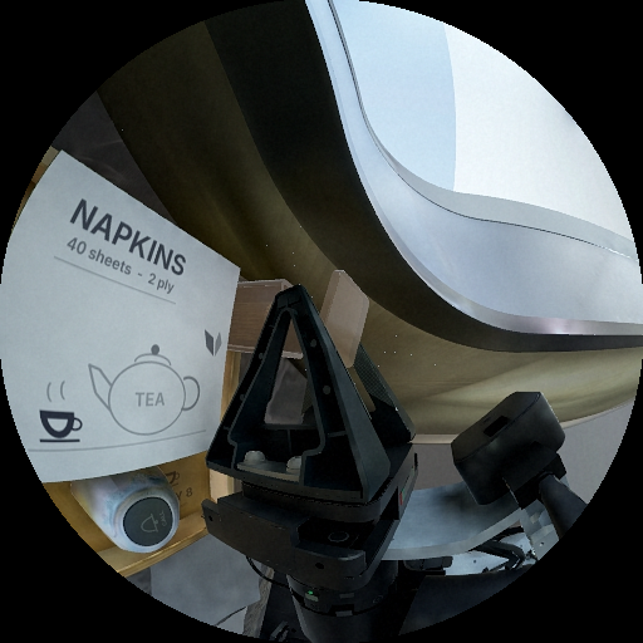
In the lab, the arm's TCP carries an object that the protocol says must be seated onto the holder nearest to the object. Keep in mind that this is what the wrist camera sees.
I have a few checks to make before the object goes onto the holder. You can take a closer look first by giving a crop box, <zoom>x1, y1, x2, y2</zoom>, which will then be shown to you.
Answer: <zoom>190, 210, 400, 420</zoom>
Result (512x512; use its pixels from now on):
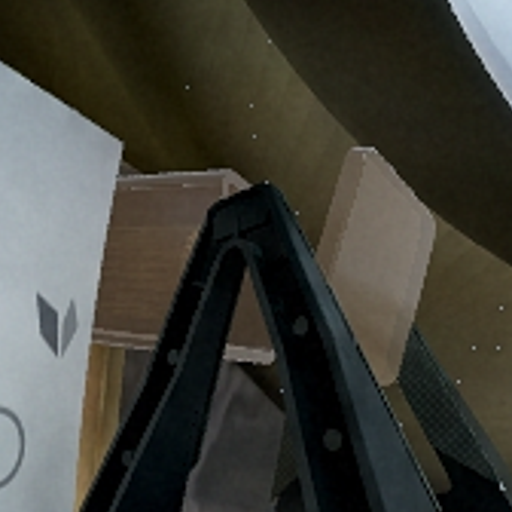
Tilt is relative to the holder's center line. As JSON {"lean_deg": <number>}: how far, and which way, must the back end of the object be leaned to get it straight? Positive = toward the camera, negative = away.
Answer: {"lean_deg": -14.7}
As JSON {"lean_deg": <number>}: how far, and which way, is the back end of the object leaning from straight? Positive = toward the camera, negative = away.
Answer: {"lean_deg": 14.7}
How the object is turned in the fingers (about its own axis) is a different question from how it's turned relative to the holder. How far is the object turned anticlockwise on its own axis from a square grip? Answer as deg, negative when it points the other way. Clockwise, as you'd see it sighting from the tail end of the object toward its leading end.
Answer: -0.5
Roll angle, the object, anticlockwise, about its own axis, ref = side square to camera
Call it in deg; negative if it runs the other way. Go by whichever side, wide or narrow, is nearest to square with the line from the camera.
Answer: -10.7
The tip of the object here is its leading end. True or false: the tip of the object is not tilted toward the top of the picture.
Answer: False
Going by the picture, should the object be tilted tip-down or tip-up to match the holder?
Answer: tip-down
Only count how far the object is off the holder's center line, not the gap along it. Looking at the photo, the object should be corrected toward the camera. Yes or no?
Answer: No
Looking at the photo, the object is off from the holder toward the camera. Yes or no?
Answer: Yes
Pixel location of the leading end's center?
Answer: (367, 277)
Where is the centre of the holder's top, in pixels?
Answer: (252, 275)
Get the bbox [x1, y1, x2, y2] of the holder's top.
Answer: [199, 162, 291, 365]
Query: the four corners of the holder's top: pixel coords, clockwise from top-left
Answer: (225, 162), (291, 219), (276, 365), (199, 354)
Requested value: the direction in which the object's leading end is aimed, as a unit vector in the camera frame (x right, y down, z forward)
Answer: [-0.83, -0.16, 0.53]
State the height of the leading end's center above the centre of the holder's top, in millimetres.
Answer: 29.4 mm
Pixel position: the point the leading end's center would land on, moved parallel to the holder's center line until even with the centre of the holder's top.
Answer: (231, 272)
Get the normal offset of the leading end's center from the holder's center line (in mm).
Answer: 10.8 mm
